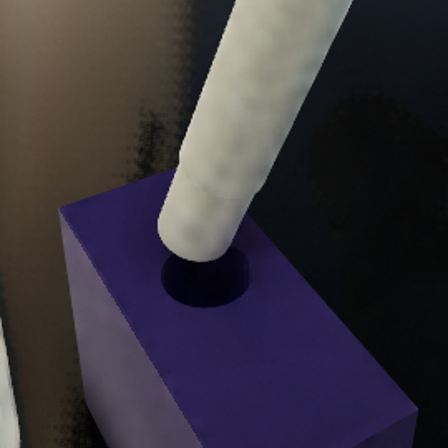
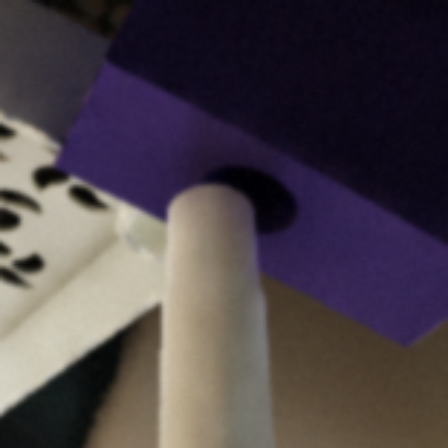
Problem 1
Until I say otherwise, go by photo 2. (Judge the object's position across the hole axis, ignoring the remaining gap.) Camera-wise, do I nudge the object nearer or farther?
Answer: farther

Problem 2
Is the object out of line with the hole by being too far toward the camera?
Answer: Yes

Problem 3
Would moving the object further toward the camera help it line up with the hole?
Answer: No

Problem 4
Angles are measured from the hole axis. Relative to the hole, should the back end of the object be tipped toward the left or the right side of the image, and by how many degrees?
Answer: Toward the left side, 17 degrees

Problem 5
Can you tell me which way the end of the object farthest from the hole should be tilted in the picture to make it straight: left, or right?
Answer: Left

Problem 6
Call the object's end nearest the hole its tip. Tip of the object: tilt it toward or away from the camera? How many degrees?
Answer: Toward, 9°

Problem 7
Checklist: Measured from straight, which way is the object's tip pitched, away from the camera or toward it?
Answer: The tip is pitched 9° away from the camera.

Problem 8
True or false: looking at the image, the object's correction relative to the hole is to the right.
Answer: True
